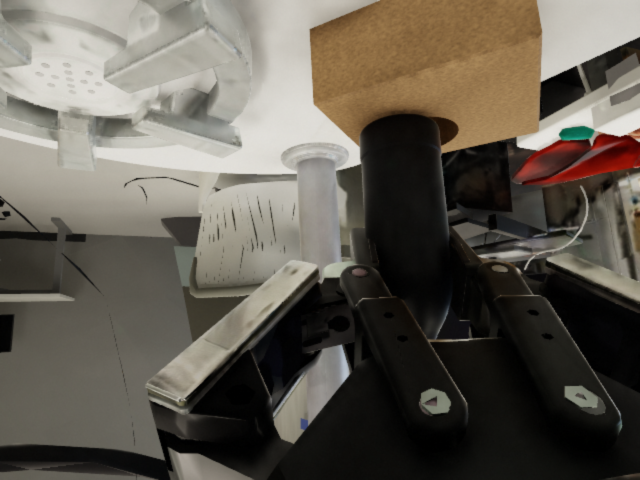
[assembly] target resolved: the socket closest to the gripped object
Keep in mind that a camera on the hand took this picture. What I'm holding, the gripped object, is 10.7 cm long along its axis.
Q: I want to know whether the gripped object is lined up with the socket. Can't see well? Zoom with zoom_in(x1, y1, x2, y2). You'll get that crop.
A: zoom_in(210, 0, 550, 340)
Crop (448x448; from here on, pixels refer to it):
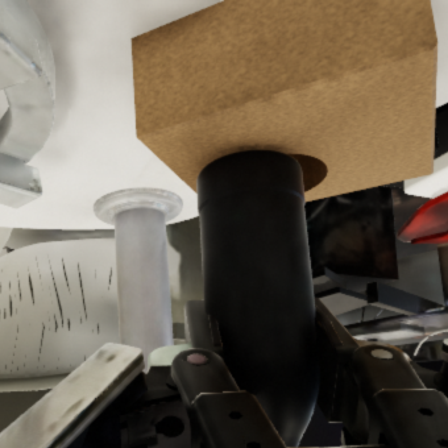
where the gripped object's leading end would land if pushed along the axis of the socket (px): [247, 170]
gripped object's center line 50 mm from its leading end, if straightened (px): [263, 332]
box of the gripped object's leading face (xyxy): [196, 146, 300, 194]
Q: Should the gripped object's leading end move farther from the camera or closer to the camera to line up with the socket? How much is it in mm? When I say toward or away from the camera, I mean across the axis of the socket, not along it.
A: farther, 10 mm
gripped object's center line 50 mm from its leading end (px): [260, 332]
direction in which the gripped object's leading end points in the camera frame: [-0.03, -0.98, 0.19]
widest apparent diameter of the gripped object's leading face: 105 px
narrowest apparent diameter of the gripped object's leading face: 46 px
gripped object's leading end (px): [247, 172]
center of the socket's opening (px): [272, 180]
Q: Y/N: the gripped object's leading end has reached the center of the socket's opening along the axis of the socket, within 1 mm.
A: yes
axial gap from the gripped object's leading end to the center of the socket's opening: 1 mm
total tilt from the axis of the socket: 1.0°
